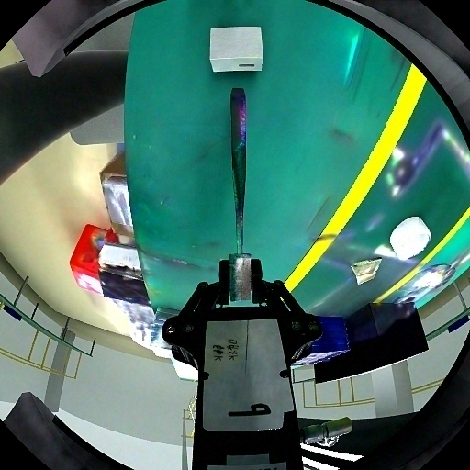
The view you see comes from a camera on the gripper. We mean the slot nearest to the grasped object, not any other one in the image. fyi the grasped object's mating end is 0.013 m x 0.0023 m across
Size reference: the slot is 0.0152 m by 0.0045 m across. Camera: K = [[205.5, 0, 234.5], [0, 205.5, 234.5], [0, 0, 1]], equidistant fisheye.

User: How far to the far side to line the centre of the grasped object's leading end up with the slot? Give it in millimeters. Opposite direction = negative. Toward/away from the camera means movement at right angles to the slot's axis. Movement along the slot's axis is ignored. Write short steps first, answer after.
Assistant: Leading end at (237, 88), slot at (246, 65)
Gap along the axis ≈ 35.2 mm
Pushed straight in, it lands at (237, 57)
Its miss has a component of 7.8 px to the near side
Scale that way ≈ 0.52 px/mm
Offset = 7.8 / 0.52 = 15.0 mm
=> 15.0
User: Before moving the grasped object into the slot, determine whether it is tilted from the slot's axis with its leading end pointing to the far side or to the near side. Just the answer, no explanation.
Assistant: Far side
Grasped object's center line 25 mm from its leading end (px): (238, 112)
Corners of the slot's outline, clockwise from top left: (238, 64), (254, 64), (254, 66), (238, 66)
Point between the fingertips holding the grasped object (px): (240, 269)
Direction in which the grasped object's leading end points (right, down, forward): [-0.01, -0.99, -0.12]
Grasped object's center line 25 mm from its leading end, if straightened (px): (238, 113)
